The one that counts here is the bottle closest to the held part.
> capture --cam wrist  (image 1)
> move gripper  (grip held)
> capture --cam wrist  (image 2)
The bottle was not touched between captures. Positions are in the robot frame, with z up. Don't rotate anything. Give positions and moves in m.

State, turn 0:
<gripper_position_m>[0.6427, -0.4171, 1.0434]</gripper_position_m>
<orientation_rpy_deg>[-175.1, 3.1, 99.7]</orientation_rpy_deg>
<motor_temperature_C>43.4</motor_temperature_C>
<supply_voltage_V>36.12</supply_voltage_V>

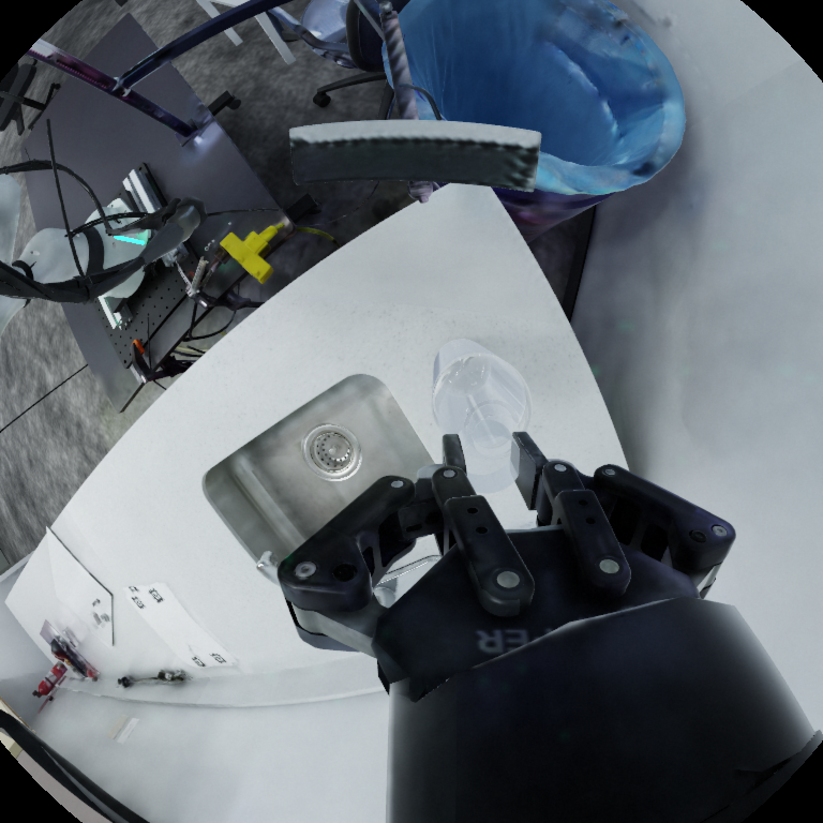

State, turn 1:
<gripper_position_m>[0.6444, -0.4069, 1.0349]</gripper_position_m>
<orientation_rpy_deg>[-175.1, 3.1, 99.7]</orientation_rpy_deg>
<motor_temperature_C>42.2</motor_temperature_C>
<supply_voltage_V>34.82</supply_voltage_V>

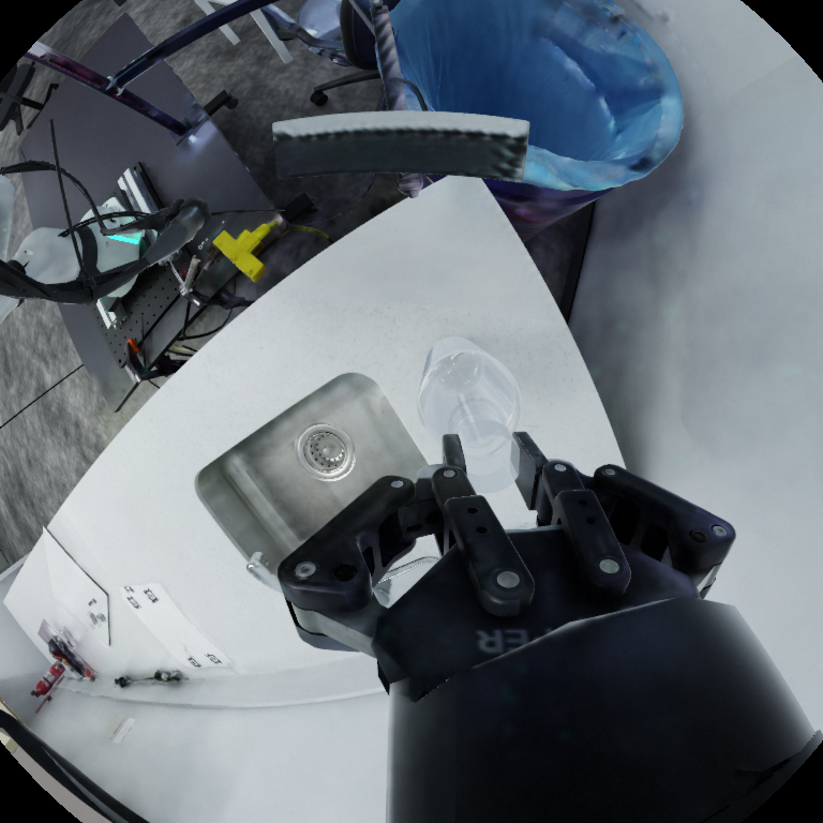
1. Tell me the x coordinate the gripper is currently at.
0.6444
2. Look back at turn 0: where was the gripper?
[0.6427, -0.4171, 1.0434]
